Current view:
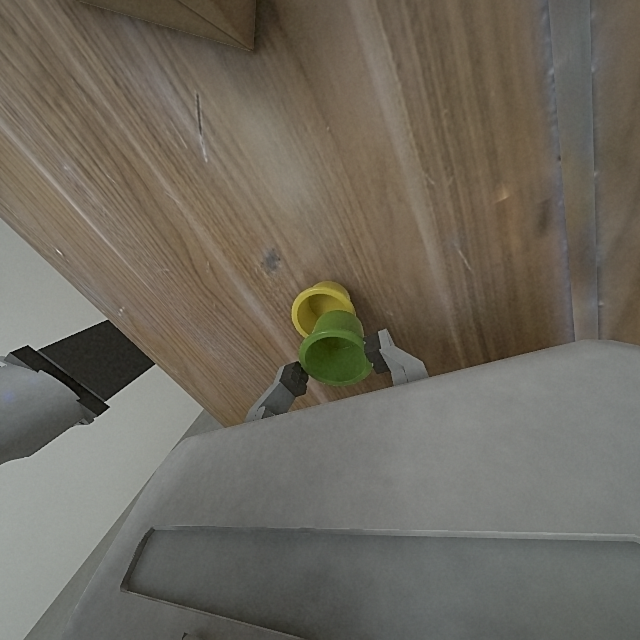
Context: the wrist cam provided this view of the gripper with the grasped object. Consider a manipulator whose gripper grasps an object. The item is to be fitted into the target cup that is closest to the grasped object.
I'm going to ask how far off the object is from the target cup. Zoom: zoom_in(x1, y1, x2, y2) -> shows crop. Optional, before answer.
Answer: zoom_in(300, 240, 470, 410)
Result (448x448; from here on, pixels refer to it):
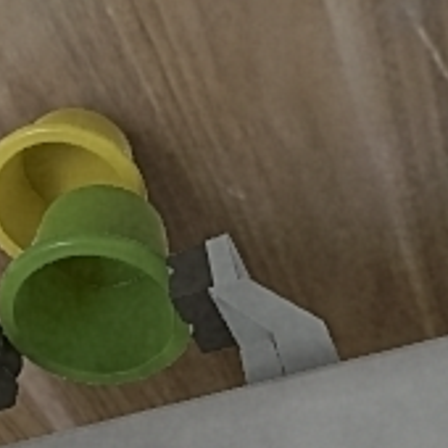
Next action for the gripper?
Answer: Tilt the object's back end 3° left and 3° to the near side, pivoting on its leading end. Shift the object 16 mm left and 4 mm to the near side. Then push it straight in.
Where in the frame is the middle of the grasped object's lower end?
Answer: (102, 237)
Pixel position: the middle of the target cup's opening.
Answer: (59, 207)
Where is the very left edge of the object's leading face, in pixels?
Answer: (41, 222)
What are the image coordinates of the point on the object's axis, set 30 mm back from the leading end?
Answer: (94, 303)
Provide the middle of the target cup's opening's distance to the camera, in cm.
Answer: 16.6 cm
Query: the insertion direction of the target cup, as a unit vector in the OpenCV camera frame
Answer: [0.19, -0.48, 0.86]
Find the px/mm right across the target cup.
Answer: 3.1
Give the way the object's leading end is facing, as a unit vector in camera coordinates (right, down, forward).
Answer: [0.14, -0.54, 0.83]
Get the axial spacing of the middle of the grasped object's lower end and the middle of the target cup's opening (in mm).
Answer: 4 mm
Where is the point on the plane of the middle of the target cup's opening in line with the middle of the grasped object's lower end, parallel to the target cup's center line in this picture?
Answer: (103, 231)
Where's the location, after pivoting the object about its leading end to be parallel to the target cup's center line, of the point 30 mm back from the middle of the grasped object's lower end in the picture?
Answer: (90, 297)
